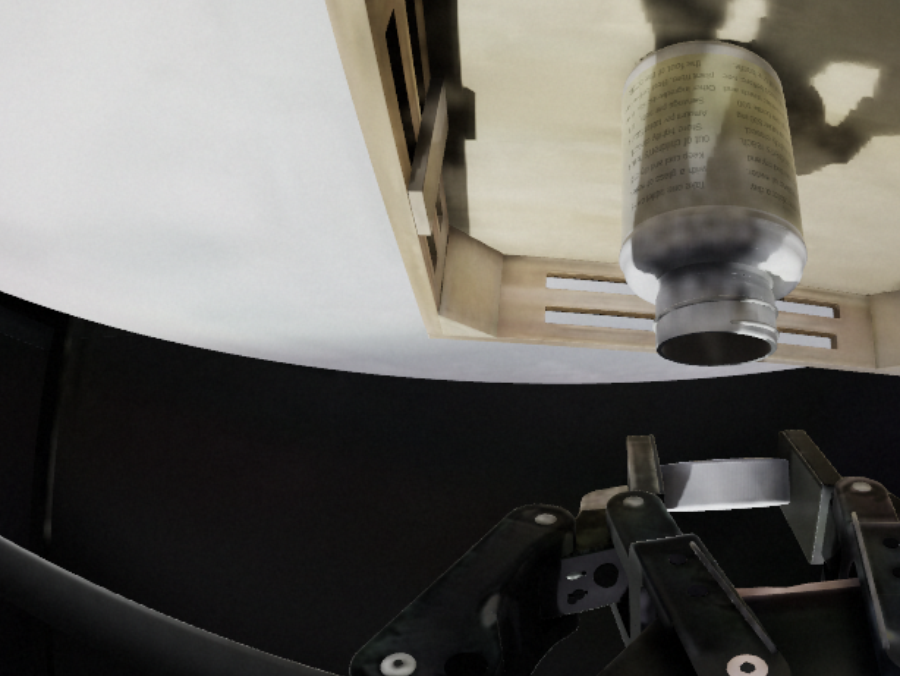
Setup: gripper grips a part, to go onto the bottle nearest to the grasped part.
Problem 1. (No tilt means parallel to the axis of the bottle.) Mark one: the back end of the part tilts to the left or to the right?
right

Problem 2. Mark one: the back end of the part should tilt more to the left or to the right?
left

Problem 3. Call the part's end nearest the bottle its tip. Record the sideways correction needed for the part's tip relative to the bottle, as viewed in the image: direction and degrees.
Right, 3°
